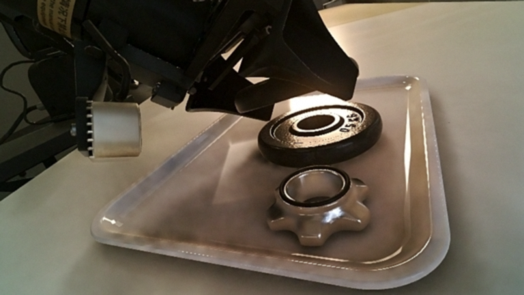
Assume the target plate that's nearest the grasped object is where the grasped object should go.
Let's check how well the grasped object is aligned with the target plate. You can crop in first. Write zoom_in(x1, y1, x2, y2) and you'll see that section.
zoom_in(210, 0, 450, 240)
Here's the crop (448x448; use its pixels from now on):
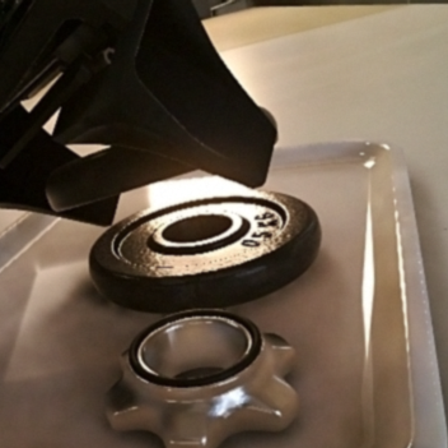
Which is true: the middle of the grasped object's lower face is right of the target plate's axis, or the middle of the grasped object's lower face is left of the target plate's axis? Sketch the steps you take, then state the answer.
Bottom at [163, 179], target plate at [197, 226]
Gap along the axis ≈ 20.5 mm
Pushed straight on, it lands at [172, 226]
Its miss has a component of 25.3 px left
Scale that way ≈ 2.45 px/mm
Offset = 25.3 / 2.45 = 10.3 mm
Final answer: left
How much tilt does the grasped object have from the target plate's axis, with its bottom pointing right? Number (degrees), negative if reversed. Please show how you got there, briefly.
Bottom at [163, 179]
10 mm back along its center line: [156, 155]
If it were straight, that would be at [158, 155]
The difference has a component of 2.3 px left
At about 2.52 px/mm, that's 2.3 / 2.52 = 0.9 mm
Its top leans asin(0.9 / 10) = 5° that way, so its bottom points right
Final answer: 5
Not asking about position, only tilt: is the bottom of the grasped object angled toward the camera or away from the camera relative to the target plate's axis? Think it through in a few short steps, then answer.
If it were straight, the grasped object would be seen about 74° from end-on
It's seen about 89° from end-on
Its top leans 89 - 74 = 15° away from the camera, so its bottom points toward the camera
Final answer: toward
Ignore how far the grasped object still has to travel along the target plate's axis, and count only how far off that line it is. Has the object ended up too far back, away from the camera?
Yes
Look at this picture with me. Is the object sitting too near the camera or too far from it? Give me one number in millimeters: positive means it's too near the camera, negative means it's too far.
-6.5 mm
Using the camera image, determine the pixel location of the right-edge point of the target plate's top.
[311, 204]
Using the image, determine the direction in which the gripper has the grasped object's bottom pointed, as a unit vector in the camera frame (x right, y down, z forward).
[0.29, 0.95, 0.14]
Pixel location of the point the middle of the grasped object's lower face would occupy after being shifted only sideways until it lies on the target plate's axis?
[189, 178]
